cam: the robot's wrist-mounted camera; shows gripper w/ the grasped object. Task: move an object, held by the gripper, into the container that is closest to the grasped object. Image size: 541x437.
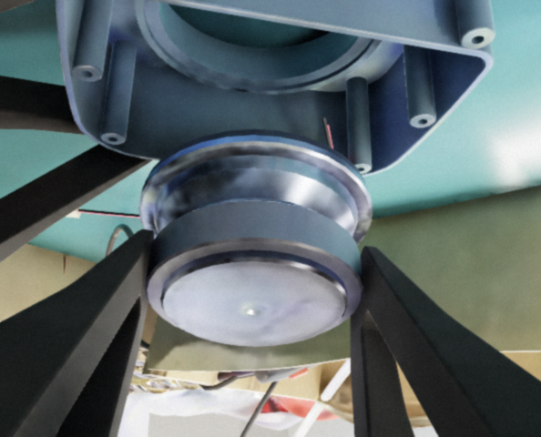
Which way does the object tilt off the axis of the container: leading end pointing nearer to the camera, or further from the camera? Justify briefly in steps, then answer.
If it were straight, the object would be seen about 67° from end-on
It's seen about 53° from end-on
Its tail end leans 67 - 53 = 14° nearer to the camera, so its leading end points further from the camera
=> further
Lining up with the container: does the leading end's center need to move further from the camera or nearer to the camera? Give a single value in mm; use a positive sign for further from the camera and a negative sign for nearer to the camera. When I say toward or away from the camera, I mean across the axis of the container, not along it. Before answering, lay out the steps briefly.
Leading end at (256, 208), container at (259, 111)
Gap along the axis ≈ 15.1 mm
Pushed straight in, it lands at (257, 151)
Its miss has a component of 39.9 px further from the camera
Scale that way ≈ 2.21 px/mm
Offset = 39.9 / 2.21 = 18.1 mm
=> -18.1
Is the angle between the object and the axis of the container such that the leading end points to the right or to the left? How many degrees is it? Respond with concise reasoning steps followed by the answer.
Leading end at (256, 208)
20 mm back along its center line: (254, 283)
If it were straight, that would be at (253, 292)
The difference has a component of 0.7 px to the right
At about 4.62 px/mm, that's 0.7 / 4.62 = 0.2 mm
Its tail end leans asin(0.2 / 20) = 1° that way, so its leading end points to the left
=> left, 1 deg
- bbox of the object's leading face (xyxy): [143, 128, 368, 266]
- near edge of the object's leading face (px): (258, 129)
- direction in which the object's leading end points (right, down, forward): [0.00, -0.81, 0.59]
